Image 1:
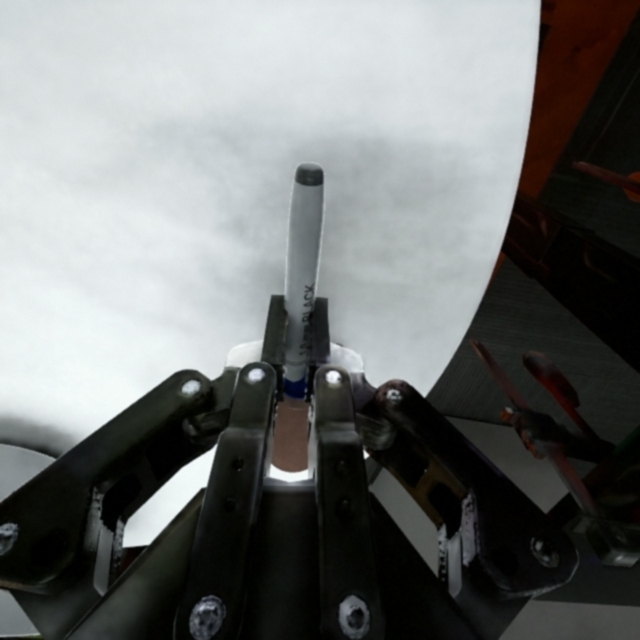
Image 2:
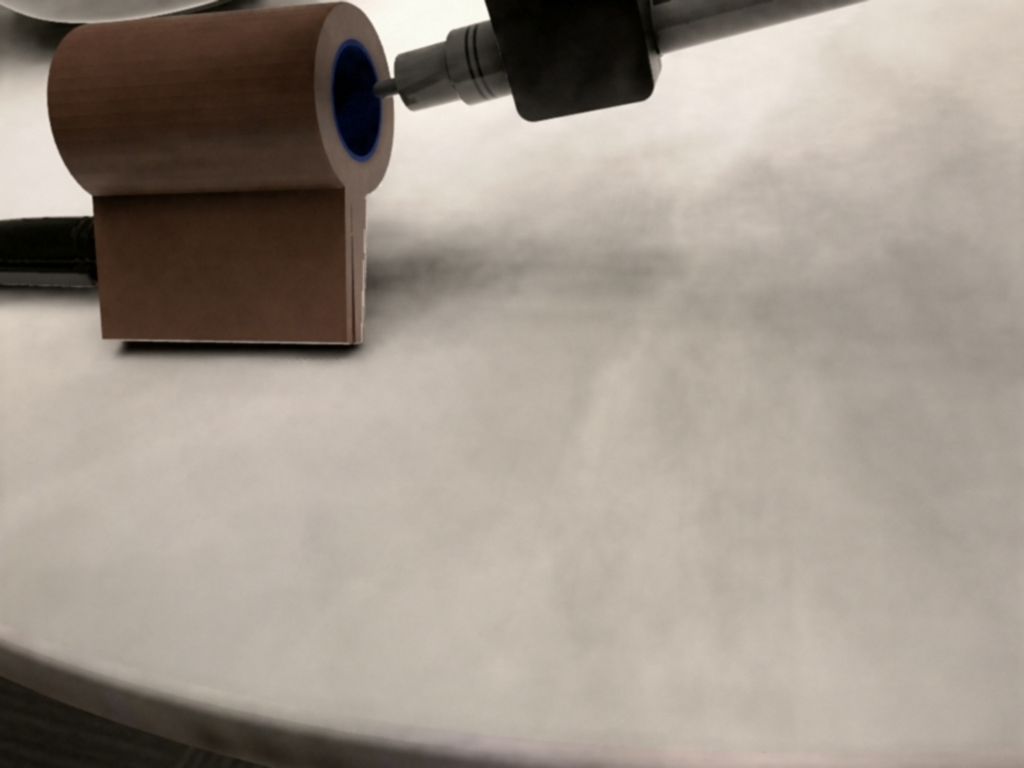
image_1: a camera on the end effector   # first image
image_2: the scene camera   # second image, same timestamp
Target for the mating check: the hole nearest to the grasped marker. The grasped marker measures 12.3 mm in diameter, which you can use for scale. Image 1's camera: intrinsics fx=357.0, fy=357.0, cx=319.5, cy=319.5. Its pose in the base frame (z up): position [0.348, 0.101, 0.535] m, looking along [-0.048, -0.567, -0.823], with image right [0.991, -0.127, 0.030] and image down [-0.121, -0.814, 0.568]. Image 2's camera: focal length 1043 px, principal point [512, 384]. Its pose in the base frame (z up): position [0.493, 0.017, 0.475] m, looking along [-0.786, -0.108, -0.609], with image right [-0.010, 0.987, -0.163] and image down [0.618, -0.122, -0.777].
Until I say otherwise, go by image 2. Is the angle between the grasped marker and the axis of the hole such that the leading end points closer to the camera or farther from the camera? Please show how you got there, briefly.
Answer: If it were straight, the grasped marker would be seen about 66° from end-on
It's seen about 63° from end-on
Its back end leans 66 - 63 = 3° closer to the camera, so its leading end points farther from the camera
Answer: farther
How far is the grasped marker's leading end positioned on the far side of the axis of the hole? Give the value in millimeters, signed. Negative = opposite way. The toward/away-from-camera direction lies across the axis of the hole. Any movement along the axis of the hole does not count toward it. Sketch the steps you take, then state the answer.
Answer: Image 2: leading end at [373, 92], hole at [357, 101]
Image 1: leading end at [293, 381], hole at [299, 383]
Let g be the gap along the axis, d the offset away from image 2's camera, and s the offset downward in image 2
s ≈ -1.3 mm
In image 2 it looks 2.8 mm out along the axis: 0.91 g + 0.42 d = 2.8
In image 1 it looks -3.0 mm across the axis (right is positive): -0.94 d + 0.34 s = -3.0
Solving: g = 1.8 mm, d = 2.7 mm
Answer: +2.7
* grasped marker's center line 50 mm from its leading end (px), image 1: [299, 304]
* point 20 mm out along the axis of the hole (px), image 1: [302, 352]
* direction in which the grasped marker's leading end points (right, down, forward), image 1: [-0.10, 0.70, 0.70]
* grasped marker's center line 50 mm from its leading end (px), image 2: [660, 14]
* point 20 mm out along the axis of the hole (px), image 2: [470, 94]
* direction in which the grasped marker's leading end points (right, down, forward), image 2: [-0.91, 0.13, 0.39]
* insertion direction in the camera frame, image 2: [-0.96, -0.03, 0.29]
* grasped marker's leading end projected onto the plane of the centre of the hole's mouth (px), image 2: [363, 92]
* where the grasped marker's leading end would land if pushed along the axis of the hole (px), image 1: [293, 383]
